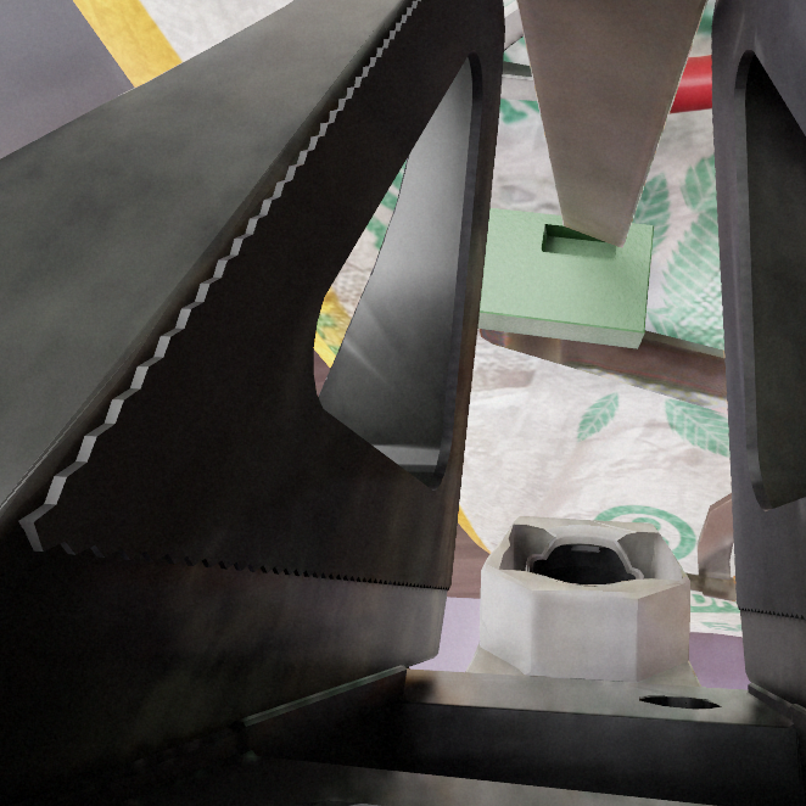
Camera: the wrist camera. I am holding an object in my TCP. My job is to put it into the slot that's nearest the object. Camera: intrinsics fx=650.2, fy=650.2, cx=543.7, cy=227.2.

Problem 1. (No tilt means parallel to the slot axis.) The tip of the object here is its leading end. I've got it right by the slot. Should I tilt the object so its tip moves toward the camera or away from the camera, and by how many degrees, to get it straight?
Tip toward the camera, 7°
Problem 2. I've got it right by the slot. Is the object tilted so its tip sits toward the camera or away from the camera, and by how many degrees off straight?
Tip away from the camera, 7°
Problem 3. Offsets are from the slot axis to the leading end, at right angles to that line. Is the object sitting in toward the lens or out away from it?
in
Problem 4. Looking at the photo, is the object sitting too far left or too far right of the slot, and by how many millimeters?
Too far right, 5 mm
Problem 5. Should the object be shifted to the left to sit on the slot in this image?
Yes
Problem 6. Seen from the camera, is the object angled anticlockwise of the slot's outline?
No
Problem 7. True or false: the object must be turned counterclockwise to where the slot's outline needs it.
True
